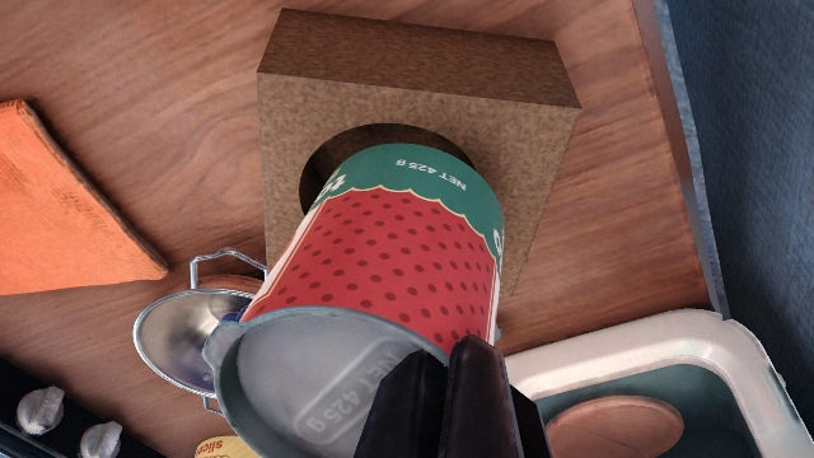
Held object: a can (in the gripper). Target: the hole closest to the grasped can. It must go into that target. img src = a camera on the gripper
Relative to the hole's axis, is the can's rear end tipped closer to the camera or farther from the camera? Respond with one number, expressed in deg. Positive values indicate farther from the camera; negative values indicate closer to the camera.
-8.6

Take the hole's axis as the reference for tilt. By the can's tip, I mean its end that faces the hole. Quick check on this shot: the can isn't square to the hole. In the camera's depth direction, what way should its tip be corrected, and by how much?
Toward the camera, 8.6°

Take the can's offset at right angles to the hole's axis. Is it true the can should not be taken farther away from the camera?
Yes

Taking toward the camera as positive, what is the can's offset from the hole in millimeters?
-1.1 mm

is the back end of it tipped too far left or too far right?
left

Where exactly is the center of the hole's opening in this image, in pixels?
(390, 200)

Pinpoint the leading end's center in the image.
(410, 226)

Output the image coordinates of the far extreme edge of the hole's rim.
(390, 263)

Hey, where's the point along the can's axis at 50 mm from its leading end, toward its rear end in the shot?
(376, 324)

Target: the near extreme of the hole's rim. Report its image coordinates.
(390, 121)

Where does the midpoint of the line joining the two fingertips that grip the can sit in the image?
(460, 373)

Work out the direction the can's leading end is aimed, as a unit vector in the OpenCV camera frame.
[0.19, -0.55, 0.82]

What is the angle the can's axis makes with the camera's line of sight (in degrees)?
35.0 degrees

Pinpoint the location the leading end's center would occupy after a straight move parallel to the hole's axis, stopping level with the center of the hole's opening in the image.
(410, 202)

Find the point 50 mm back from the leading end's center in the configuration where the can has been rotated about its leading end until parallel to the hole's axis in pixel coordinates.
(410, 345)
